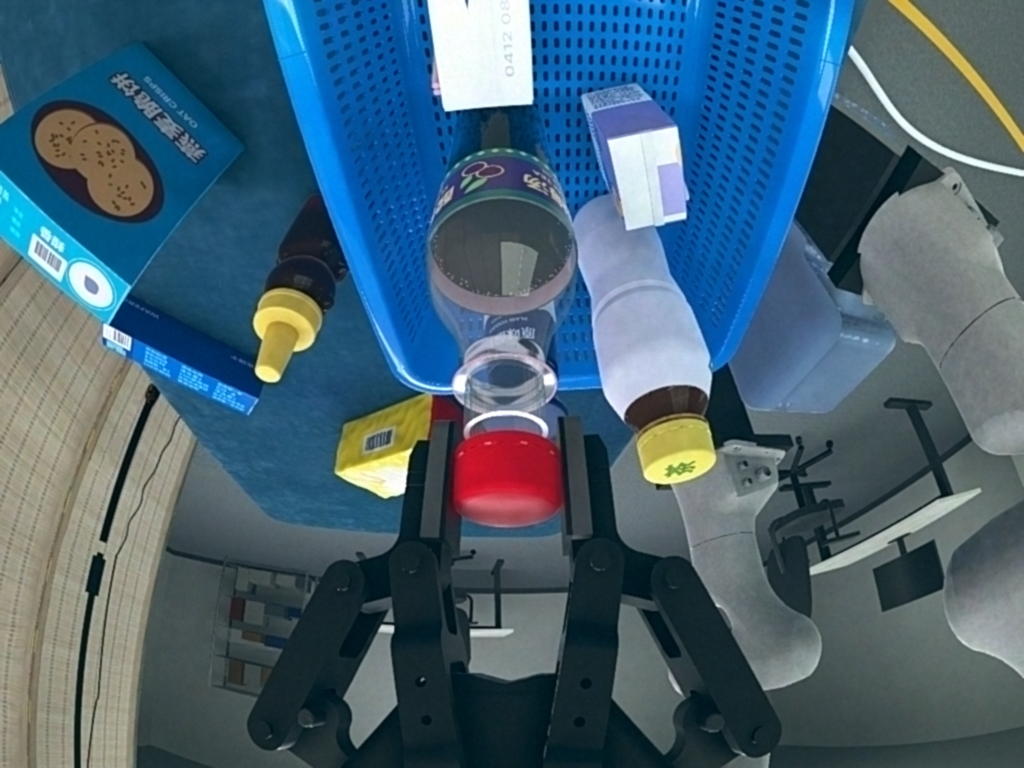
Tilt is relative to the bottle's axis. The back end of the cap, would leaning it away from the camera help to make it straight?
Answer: Yes
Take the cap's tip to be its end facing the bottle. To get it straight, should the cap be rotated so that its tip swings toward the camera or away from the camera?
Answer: Toward the camera
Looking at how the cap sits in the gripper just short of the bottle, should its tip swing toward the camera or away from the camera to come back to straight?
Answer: Its tip should swing 2° toward the camera.
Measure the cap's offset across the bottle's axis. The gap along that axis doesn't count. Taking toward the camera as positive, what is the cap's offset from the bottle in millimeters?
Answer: -3 mm
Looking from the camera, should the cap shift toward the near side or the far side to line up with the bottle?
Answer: Near side
